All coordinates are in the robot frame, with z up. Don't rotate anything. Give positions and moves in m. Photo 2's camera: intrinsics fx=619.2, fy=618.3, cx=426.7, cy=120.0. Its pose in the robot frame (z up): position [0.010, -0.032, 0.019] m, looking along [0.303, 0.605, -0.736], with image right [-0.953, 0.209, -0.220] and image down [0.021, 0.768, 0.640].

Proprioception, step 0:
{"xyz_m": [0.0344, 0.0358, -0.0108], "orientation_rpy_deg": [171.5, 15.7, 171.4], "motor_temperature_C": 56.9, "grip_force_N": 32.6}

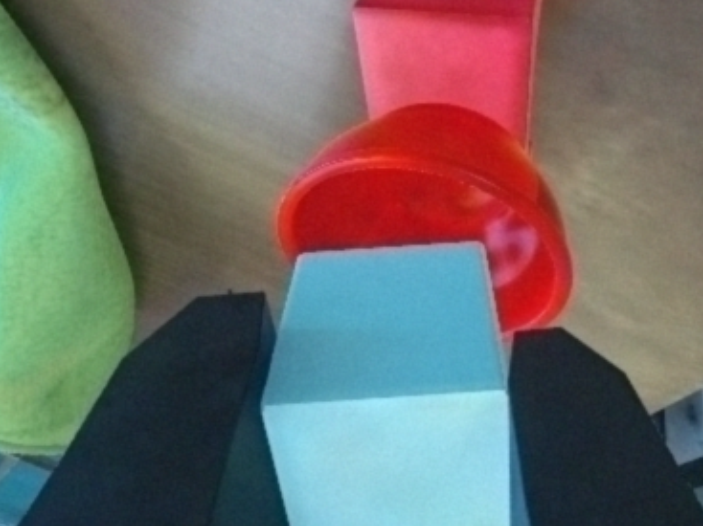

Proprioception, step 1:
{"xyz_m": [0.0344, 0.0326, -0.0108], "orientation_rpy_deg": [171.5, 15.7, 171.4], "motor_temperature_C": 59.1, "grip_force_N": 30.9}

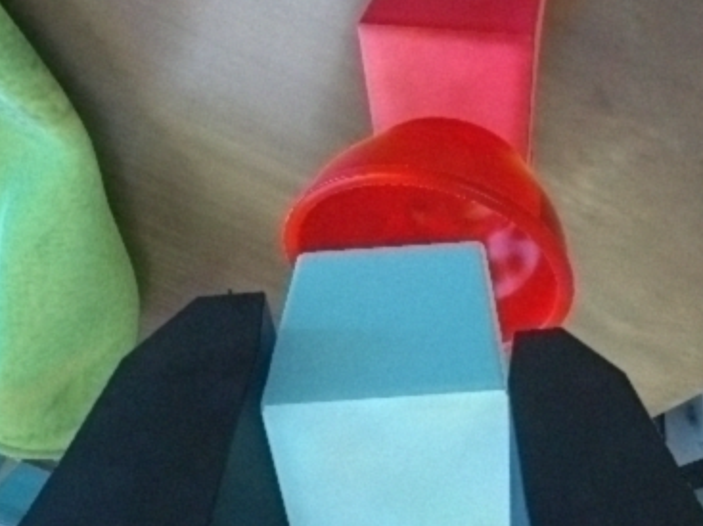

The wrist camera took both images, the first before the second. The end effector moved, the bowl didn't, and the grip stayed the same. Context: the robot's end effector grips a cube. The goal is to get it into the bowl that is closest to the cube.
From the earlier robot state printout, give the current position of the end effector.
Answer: [0.0344, 0.0326, -0.0108]
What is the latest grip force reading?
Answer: 30.9 N
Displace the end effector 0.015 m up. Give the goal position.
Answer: [0.0344, 0.0326, 0.0042]
